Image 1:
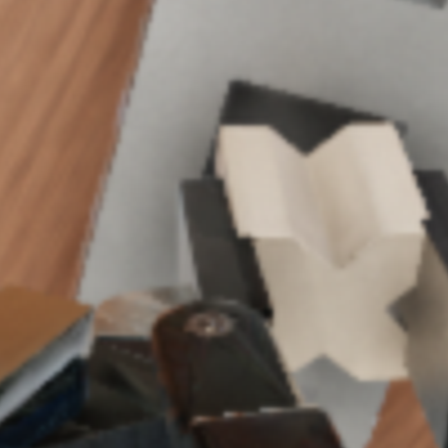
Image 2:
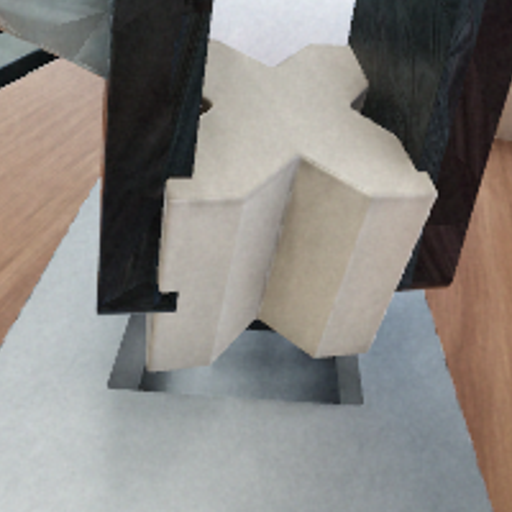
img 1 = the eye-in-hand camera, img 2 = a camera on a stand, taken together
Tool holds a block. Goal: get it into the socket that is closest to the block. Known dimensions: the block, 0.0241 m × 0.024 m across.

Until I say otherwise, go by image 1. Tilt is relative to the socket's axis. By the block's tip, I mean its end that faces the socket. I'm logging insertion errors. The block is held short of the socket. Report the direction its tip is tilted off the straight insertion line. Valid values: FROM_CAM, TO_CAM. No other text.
TO_CAM

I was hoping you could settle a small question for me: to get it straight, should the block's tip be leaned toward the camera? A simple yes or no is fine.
No

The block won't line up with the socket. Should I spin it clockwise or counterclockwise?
Spin it 14° clockwise.
